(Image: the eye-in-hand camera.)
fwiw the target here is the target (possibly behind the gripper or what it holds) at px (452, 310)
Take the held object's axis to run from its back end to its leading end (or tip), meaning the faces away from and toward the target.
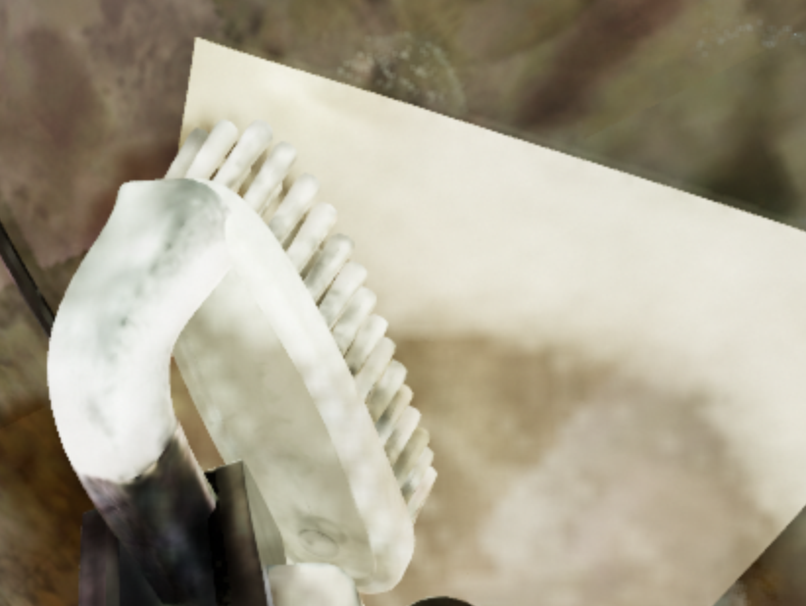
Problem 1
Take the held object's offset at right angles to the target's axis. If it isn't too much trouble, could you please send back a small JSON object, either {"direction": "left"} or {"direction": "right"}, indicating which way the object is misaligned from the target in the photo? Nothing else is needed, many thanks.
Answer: {"direction": "left"}
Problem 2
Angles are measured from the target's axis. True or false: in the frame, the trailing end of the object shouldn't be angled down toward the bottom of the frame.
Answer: True
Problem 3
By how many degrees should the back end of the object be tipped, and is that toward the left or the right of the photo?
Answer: 5.0°, toward the right.
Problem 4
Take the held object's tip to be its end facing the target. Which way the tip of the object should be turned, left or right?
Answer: It should be turned to the left.
